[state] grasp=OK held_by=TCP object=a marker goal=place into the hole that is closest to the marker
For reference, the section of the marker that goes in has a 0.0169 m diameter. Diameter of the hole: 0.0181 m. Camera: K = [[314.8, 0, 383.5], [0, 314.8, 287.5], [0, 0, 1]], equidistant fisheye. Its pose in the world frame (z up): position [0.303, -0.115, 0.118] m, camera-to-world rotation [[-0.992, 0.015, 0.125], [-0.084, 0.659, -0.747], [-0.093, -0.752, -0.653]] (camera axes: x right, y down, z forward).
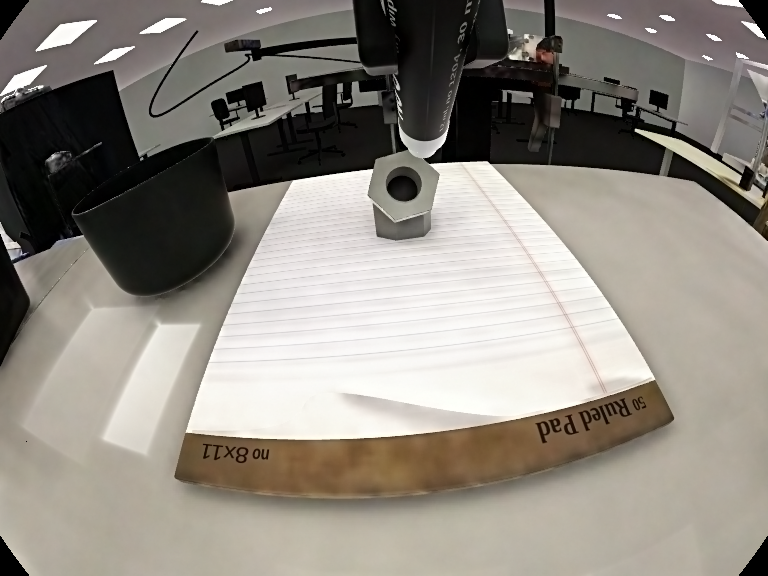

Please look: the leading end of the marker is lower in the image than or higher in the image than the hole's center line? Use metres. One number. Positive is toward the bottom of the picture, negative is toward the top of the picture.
-0.011
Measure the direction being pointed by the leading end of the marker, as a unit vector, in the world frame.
[0.03, -0.80, -0.60]
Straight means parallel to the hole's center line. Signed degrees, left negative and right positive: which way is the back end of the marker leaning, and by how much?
-3.8°
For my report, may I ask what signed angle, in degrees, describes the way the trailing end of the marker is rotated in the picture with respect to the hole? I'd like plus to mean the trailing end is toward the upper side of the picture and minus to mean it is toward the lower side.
+6.0°
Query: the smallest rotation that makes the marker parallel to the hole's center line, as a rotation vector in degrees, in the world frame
[-6, -2, 3]
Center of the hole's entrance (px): x=403, y=183
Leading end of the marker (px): x=422, y=144
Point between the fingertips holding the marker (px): x=431, y=63
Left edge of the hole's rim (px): x=385, y=183
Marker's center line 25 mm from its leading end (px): x=424, y=117
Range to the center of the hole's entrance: 16.0 cm
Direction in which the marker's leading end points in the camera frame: [0.09, -0.08, 0.99]
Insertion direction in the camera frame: [0.03, -0.18, 0.98]
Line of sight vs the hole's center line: 8.8°
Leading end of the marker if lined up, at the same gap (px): x=406, y=171
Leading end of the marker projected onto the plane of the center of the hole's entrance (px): x=416, y=162
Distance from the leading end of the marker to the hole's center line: 0.013 m
